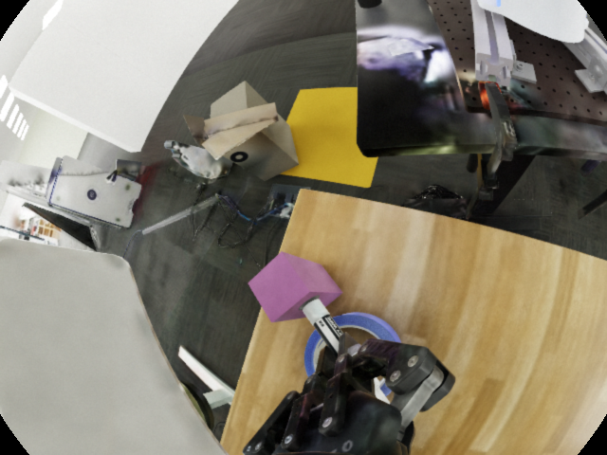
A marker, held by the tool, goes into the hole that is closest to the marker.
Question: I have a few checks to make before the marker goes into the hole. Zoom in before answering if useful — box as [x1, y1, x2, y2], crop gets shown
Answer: [260, 260, 360, 360]
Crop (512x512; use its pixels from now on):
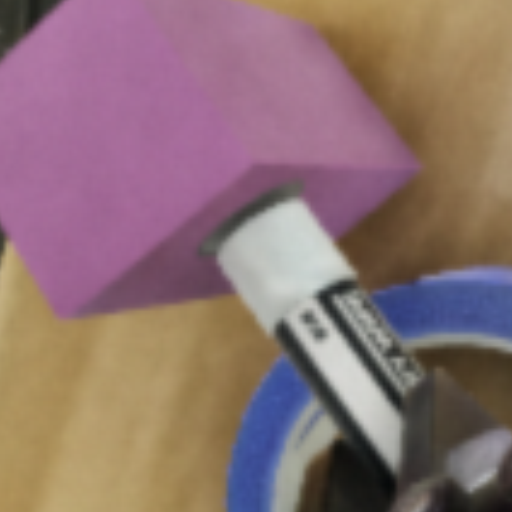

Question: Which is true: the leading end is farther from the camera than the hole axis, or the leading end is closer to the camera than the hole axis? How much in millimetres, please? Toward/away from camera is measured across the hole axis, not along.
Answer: Hard to tell from this view: somewhere between 5.0 mm closer and 11.0 mm farther. I'd look again from closer, or from another side.

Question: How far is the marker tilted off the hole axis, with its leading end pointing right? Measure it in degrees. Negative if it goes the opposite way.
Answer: +0.5

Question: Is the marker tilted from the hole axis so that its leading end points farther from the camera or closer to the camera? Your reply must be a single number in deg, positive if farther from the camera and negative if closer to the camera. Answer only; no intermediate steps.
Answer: +4.5

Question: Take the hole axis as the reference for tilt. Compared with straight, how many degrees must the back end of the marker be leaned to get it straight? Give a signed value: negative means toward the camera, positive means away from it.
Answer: +4.5°
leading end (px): (260, 231)
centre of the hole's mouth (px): (251, 219)
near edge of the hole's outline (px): (243, 208)
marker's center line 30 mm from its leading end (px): (357, 367)
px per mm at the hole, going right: 5.7
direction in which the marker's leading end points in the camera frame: [-0.53, -0.65, 0.54]
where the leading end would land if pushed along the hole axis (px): (251, 219)
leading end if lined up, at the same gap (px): (259, 231)
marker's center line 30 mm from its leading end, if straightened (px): (359, 368)
